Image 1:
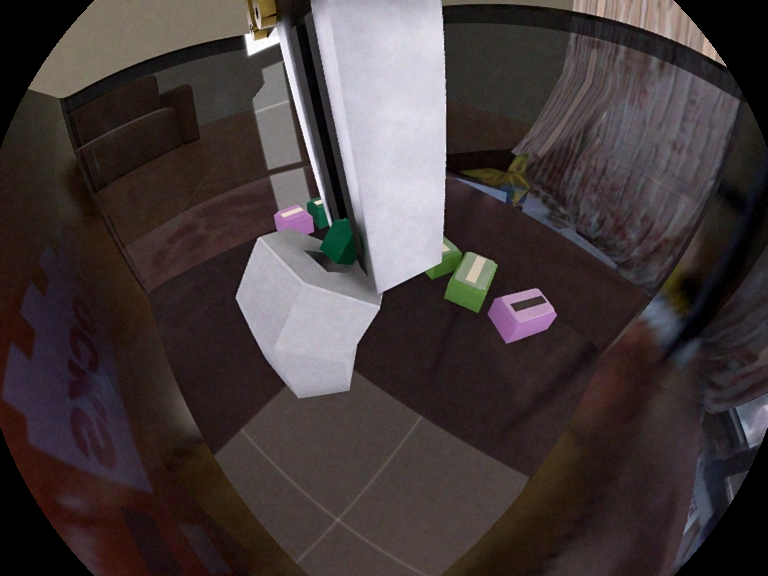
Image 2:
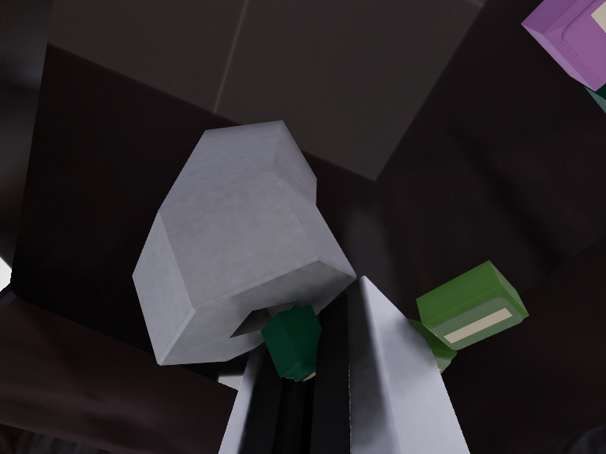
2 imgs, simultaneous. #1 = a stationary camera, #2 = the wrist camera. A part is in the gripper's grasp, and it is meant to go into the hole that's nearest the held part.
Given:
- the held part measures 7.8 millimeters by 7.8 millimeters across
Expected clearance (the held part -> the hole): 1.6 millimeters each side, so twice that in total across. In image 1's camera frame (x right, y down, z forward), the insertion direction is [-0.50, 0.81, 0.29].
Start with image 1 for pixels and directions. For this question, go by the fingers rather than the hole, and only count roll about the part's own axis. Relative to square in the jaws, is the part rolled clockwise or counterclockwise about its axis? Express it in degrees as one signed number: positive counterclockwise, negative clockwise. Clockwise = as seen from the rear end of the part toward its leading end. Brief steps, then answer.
Across its leading end, its midline runs from [327, 250] to [344, 264]
Square in the fingers, that would run from [331, 250] to [341, 263]
So it's rolled about 21° counterclockwise
Answer: +21
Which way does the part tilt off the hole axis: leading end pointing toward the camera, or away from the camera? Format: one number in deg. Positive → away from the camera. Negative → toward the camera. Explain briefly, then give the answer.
If it were straight, the part would be seen about 73° from end-on
It's seen about 73° from end-on
Its rear end leans 73 - 73 = 0°
Answer: 0
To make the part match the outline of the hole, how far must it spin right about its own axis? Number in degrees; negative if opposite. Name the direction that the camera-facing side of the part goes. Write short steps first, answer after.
Across its leading end, its midline runs from [327, 250] to [344, 264]
Matched to the hole, that would run from [327, 250] to [344, 264]
So it's rolled about 0°
Answer: 0
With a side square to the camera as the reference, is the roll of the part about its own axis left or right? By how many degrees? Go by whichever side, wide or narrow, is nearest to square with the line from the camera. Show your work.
Across its leading end, its midline runs from [327, 250] to [344, 264]
Square to the camera, that would run from [324, 250] to [347, 263]
So it's rolled about 35° left
Answer: Left, 35 degrees
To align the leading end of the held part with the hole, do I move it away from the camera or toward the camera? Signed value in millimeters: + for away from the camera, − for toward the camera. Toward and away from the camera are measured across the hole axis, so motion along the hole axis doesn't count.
-3.7
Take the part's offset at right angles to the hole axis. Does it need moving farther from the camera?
No.
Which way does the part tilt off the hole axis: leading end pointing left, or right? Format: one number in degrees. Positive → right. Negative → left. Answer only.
0
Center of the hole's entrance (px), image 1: [327, 261]
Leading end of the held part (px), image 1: [336, 257]
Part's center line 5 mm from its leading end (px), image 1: [344, 242]
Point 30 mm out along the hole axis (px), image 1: [382, 165]
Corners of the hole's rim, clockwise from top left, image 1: [302, 249], [328, 252], [352, 273], [327, 272]
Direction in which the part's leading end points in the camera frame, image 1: [-0.50, 0.81, 0.30]
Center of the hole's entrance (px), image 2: [264, 319]
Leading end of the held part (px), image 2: [285, 317]
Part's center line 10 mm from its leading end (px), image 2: [307, 366]
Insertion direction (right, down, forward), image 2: [-0.43, -0.79, 0.44]
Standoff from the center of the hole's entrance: 1.2 mm
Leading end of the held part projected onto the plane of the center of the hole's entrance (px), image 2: [283, 312]
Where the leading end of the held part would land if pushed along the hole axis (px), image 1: [334, 260]
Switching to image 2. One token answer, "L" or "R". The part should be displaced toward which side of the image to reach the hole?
L
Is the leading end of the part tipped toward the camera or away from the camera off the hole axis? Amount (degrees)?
0 degrees
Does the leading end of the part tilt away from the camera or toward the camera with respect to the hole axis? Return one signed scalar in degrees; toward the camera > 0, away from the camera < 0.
0
